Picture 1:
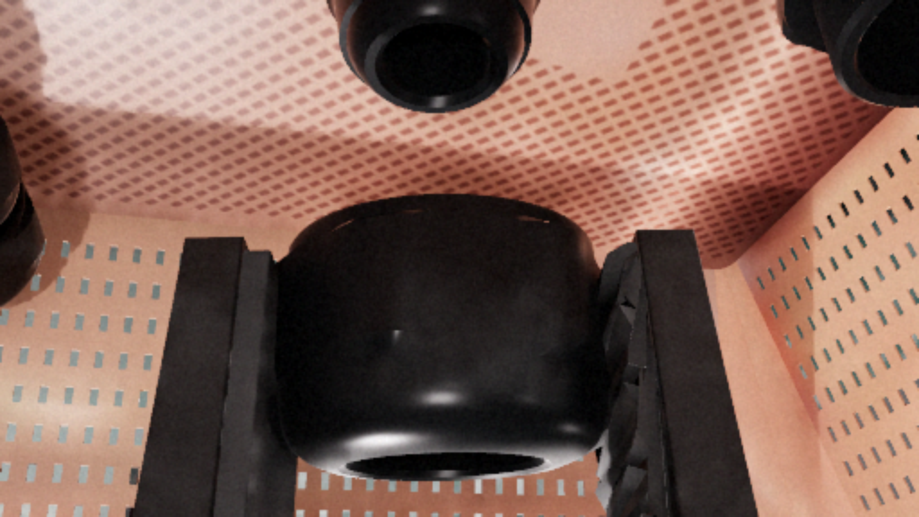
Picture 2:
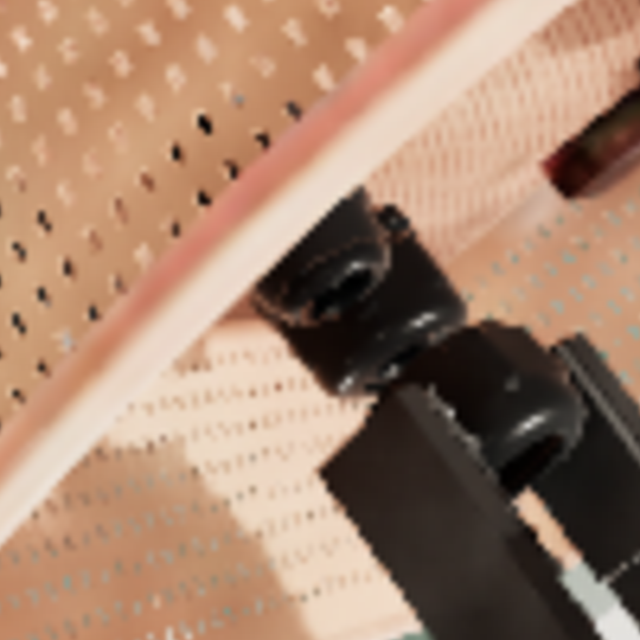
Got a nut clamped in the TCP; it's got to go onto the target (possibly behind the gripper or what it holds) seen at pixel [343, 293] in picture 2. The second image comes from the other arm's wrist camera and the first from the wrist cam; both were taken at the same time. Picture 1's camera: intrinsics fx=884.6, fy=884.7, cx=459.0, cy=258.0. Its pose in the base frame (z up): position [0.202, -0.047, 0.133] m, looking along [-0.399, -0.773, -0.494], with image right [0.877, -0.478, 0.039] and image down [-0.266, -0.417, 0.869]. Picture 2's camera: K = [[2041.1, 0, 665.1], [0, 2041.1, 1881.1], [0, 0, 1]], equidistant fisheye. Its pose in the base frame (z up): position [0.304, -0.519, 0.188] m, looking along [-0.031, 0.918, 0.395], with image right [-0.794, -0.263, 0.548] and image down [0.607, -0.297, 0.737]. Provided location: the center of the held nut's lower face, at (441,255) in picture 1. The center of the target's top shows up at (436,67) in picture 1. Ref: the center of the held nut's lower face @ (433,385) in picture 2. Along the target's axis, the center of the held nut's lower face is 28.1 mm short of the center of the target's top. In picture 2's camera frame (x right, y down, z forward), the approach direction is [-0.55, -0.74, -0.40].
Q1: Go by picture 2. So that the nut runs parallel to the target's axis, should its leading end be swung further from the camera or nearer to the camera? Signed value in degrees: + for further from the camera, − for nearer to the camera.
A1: -5.3

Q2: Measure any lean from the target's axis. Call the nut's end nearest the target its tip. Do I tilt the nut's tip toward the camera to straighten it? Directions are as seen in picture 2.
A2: Yes.
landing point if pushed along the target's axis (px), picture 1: (435,84)
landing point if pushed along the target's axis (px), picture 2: (353,283)
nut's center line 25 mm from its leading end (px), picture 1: (445,455)
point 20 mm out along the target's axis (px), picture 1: (440,186)

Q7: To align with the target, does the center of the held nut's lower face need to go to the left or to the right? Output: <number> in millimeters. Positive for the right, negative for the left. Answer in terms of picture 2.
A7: -3

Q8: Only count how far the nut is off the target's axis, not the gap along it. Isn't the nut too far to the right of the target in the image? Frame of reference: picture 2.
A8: Yes

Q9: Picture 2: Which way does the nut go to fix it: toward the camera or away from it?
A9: Away from the camera, 2 mm.

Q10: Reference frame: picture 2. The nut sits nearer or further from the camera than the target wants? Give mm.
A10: Nearer, 2 mm.
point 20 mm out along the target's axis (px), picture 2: (399,365)

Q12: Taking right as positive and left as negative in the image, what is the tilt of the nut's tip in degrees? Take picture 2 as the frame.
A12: -7.2°

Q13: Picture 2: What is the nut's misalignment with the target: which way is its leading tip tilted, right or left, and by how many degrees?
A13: Left, 7.2 degrees
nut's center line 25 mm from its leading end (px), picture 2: (515,468)

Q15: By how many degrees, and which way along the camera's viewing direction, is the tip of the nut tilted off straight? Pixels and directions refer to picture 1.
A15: 8.9° toward the camera
